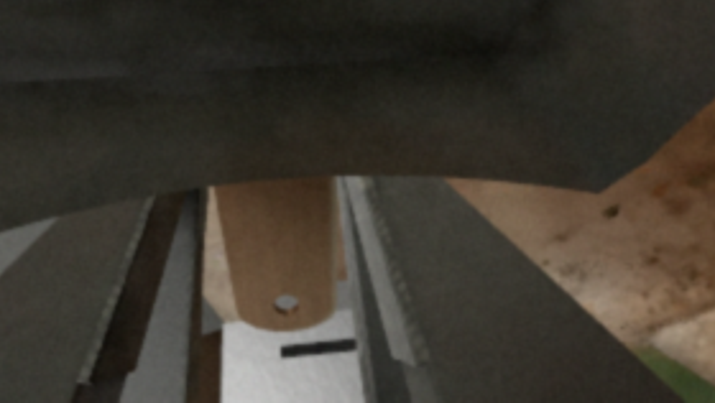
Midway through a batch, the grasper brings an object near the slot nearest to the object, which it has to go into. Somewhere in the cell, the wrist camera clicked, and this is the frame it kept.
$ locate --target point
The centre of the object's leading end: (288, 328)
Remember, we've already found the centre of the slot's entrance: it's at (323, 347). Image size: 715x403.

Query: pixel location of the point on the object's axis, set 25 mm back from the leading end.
(284, 275)
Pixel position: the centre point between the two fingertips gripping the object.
(267, 86)
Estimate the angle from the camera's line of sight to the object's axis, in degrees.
23°
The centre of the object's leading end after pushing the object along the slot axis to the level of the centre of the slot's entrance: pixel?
(317, 369)
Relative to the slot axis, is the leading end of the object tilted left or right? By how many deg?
Left, 10°
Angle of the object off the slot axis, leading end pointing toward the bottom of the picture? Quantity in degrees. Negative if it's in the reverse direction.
7
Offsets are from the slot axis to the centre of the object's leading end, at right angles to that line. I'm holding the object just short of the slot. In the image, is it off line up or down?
down
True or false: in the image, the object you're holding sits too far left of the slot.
True
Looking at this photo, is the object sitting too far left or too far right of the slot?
It's sitting too far left.
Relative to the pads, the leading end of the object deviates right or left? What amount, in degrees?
0°
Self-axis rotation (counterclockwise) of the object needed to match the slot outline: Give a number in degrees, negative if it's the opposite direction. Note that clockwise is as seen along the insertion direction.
-1
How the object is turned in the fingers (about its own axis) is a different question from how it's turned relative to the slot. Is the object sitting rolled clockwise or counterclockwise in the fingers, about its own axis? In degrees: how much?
0°
